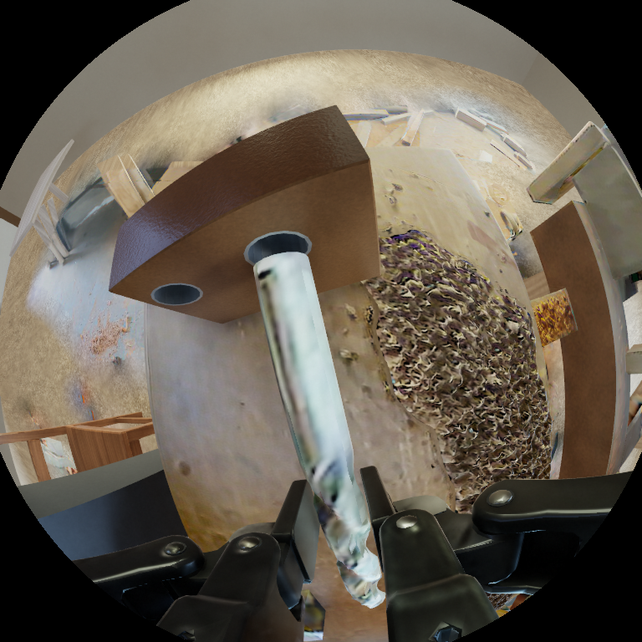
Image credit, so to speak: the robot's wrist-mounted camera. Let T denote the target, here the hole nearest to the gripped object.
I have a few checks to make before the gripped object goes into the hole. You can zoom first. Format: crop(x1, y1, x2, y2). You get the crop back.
crop(170, 120, 520, 470)
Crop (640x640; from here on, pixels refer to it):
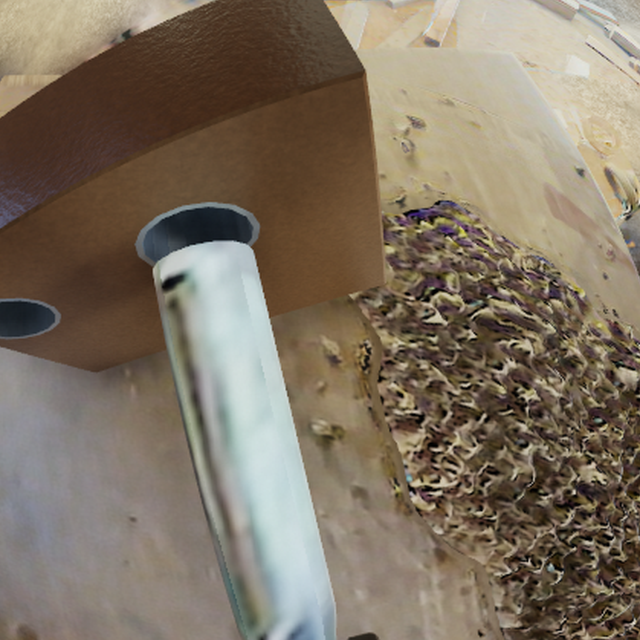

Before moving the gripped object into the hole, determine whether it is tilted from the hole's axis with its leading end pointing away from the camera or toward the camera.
Toward

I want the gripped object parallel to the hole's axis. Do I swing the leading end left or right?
Right
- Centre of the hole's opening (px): (198, 240)
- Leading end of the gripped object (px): (203, 262)
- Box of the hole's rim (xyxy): [141, 206, 252, 267]
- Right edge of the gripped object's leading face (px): (253, 252)
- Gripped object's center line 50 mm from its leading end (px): (267, 546)
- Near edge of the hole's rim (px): (192, 208)
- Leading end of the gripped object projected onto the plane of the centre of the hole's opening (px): (199, 239)
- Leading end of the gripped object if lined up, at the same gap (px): (202, 263)
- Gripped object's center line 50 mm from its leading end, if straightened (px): (262, 558)
